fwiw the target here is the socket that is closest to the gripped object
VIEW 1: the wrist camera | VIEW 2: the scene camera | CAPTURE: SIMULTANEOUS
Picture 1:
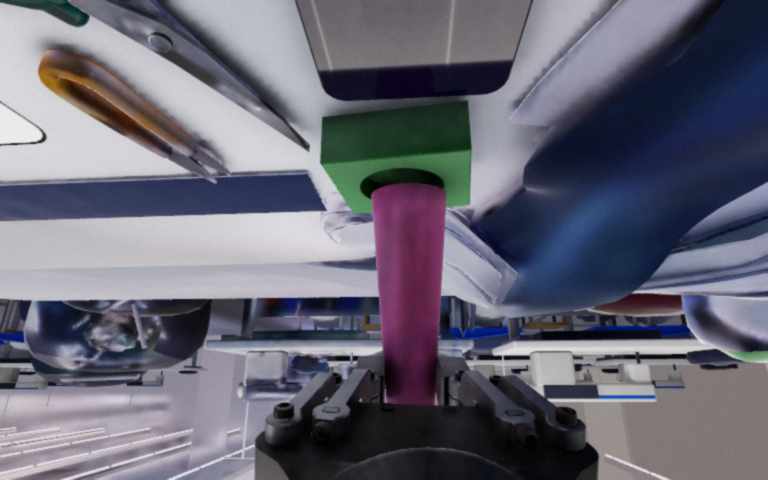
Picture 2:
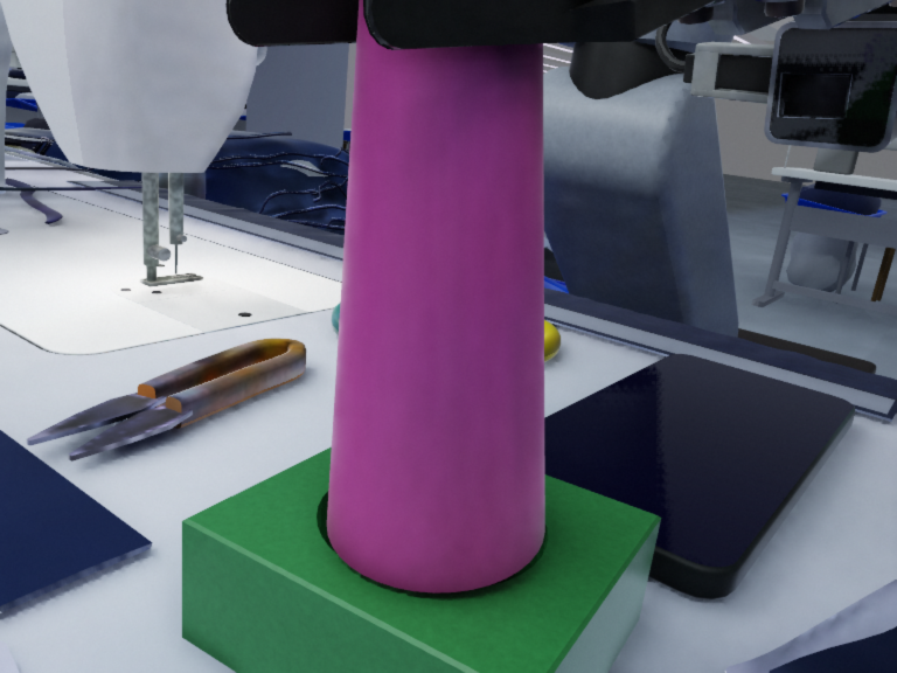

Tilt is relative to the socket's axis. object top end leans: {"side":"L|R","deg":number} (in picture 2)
{"side":"L","deg":4.2}

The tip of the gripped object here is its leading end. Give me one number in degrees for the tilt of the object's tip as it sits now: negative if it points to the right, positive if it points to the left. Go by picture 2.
-4.2°

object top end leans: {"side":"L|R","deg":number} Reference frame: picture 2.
{"side":"L","deg":4.2}

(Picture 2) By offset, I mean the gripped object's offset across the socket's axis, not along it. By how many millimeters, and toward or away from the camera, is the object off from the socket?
5 mm toward the camera.

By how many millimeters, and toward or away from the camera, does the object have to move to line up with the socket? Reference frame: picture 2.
5 mm away from the camera.

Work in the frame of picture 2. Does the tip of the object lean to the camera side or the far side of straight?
It leans to the far side, by 4.2°.
